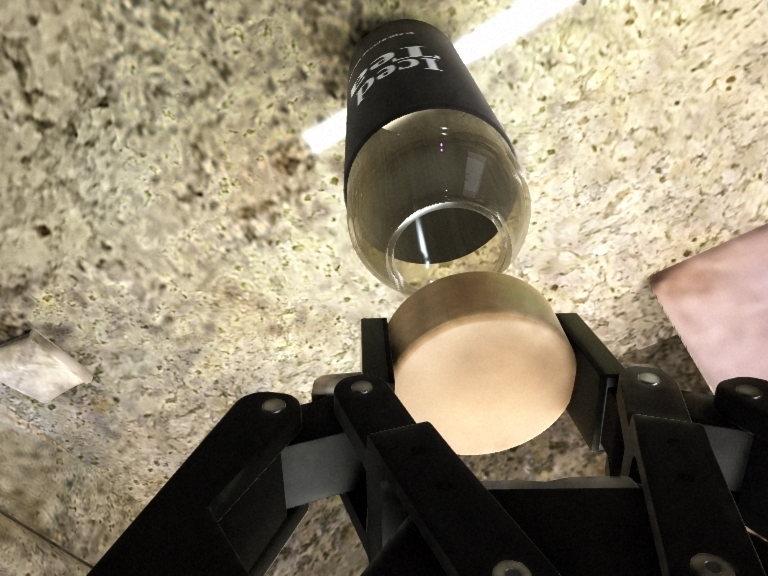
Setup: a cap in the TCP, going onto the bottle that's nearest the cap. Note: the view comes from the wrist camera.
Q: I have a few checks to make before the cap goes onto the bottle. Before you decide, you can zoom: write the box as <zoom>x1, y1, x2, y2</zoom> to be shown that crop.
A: <zoom>310, 160, 600, 450</zoom>
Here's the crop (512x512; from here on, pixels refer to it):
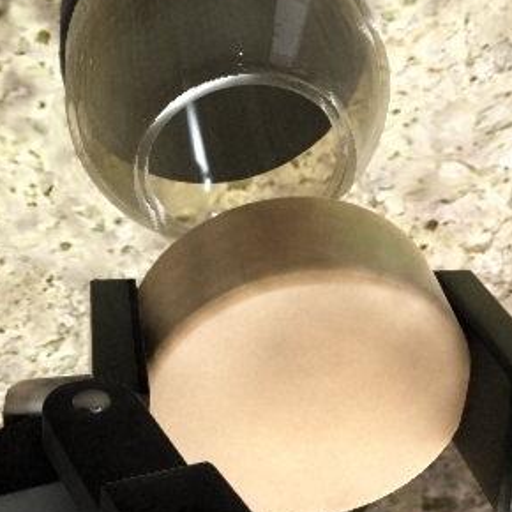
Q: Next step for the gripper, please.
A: Shift the cap 8.6 mm towards the camera. Then push it straight on.
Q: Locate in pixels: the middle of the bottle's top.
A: (245, 174)
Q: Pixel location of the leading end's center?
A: (280, 320)
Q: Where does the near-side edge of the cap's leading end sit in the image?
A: (249, 195)
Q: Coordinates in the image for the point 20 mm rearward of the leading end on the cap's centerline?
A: (303, 405)
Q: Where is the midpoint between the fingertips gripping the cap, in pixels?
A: (274, 322)
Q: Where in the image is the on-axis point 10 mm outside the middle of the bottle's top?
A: (252, 204)
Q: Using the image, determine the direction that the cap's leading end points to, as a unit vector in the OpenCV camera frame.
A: [-0.05, -0.55, 0.84]
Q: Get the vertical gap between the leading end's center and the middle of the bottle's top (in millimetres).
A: 31.8 mm
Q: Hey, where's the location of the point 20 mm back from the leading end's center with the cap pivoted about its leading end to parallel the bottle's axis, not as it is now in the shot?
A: (301, 408)
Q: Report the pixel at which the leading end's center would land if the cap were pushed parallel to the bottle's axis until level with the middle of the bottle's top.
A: (253, 212)
